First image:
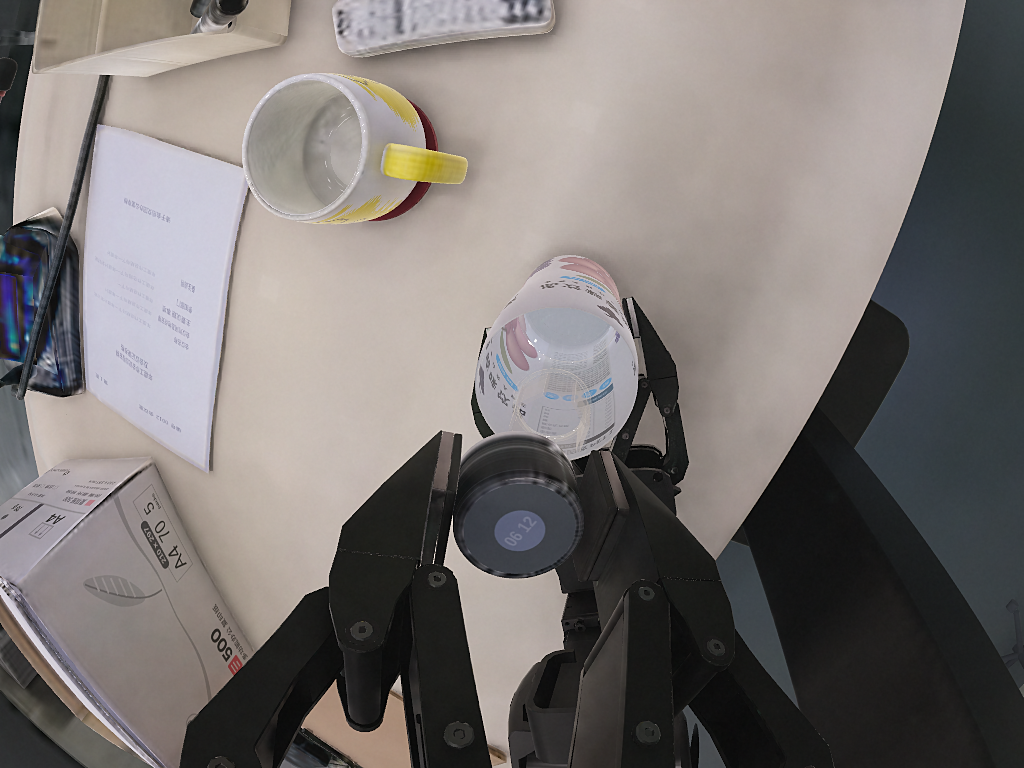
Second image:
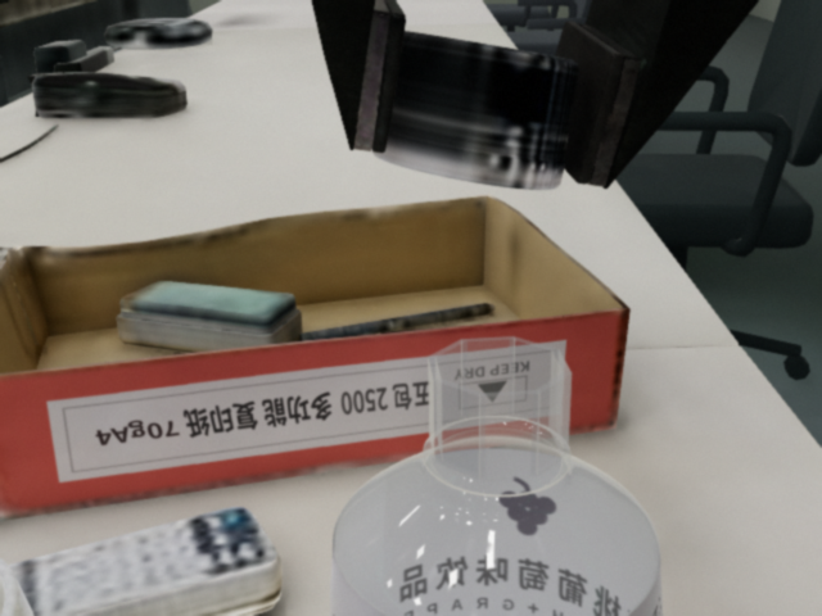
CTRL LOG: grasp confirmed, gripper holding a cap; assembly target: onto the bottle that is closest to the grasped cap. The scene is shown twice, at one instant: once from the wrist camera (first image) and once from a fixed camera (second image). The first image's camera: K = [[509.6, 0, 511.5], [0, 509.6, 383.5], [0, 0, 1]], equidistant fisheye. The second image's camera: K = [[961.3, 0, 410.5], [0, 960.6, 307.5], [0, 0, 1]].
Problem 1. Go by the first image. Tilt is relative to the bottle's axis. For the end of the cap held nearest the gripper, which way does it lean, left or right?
right
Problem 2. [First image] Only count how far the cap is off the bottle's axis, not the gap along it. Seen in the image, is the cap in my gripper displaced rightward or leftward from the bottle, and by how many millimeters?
Leftward, 5.9 mm
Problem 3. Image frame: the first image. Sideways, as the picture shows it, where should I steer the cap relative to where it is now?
Further right
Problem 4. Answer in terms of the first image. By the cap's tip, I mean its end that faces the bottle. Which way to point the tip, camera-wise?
Toward the camera.
